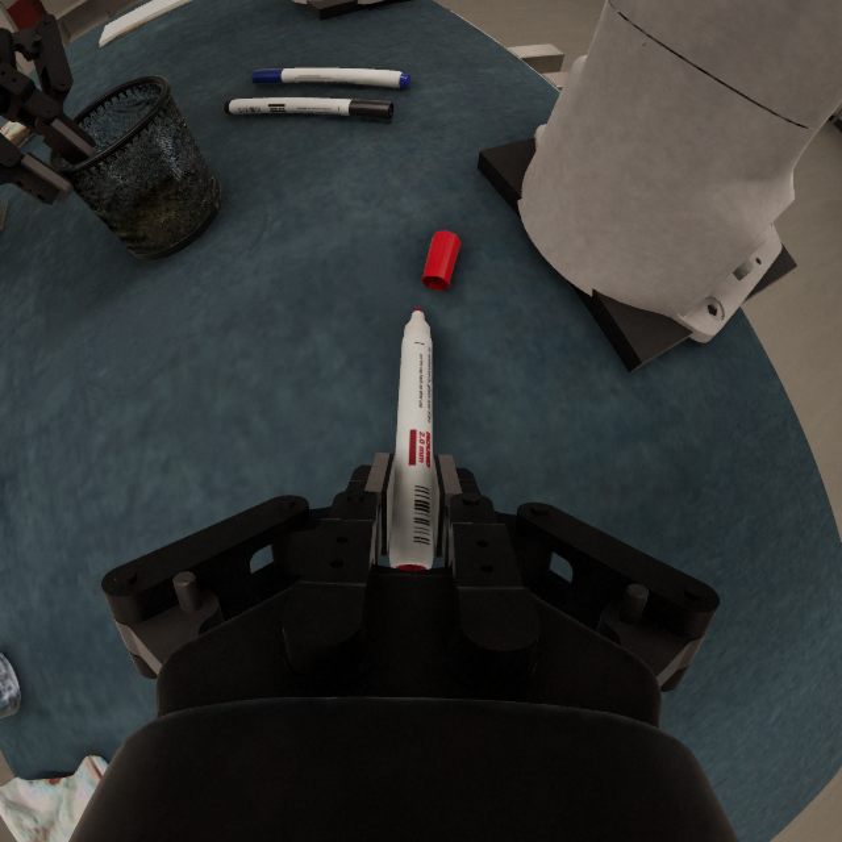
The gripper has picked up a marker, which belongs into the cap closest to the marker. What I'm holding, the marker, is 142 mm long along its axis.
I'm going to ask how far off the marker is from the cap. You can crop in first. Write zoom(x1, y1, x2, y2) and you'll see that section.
zoom(340, 240, 480, 380)
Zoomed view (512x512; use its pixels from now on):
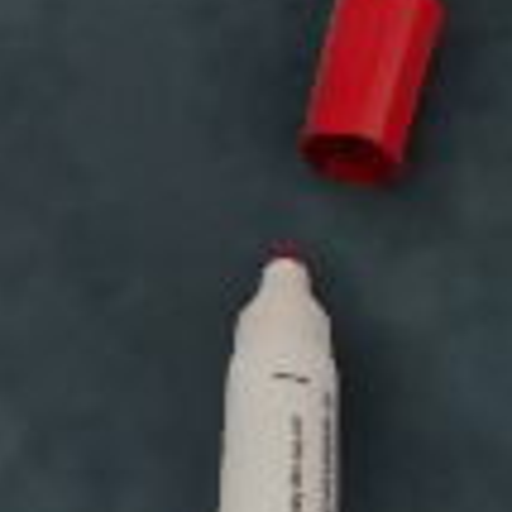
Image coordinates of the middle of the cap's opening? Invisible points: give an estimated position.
x=348, y=158
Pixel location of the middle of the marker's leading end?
x=286, y=250
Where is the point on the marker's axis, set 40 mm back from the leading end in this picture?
x=280, y=450
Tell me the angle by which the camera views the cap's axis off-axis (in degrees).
58°
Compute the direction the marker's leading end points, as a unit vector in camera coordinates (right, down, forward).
[0.01, -0.82, 0.58]
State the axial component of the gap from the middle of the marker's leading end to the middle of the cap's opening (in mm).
19.0 mm
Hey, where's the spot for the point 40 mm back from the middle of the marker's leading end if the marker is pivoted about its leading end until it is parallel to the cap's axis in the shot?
x=218, y=502
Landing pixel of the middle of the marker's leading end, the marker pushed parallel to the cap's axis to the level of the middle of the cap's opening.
x=315, y=144
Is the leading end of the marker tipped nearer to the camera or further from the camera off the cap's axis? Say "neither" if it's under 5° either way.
further
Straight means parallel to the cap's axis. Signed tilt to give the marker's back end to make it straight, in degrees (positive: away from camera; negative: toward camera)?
+23°
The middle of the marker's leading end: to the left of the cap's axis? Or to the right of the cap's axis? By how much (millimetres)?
left, 5.3 mm
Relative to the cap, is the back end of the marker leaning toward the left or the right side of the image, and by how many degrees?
Toward the right side, 9 degrees
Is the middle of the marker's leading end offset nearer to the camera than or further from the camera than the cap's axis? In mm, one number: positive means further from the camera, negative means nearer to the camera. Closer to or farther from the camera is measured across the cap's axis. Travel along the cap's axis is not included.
-1.6
